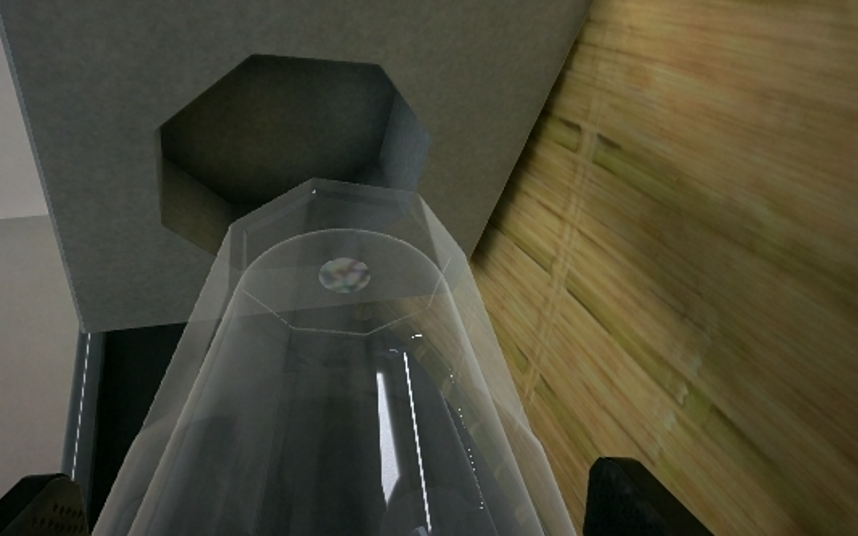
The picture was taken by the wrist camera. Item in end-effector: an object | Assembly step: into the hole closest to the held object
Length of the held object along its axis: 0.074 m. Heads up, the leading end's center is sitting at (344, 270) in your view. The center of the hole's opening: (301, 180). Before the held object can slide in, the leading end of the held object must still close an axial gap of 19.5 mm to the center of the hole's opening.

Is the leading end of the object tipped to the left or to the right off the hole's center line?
Right

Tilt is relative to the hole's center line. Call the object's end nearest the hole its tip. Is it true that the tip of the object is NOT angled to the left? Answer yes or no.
yes

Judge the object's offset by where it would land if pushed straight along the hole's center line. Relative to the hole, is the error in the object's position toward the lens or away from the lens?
Away from the lens

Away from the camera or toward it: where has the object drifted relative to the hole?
Away from it

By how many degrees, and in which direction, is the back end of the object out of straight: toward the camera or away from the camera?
5°, toward the camera

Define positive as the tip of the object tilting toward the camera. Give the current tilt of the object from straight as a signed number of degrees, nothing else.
-5

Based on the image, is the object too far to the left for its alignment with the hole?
No

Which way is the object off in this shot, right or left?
It's off to the right.

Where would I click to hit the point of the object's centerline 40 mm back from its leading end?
(341, 472)

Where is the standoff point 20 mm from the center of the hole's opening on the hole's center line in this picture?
(320, 246)

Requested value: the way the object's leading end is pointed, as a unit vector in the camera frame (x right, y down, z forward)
[-0.07, -0.66, 0.75]

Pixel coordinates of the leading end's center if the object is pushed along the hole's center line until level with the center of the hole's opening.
(325, 208)

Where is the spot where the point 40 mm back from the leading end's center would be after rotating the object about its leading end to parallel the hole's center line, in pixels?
(407, 465)
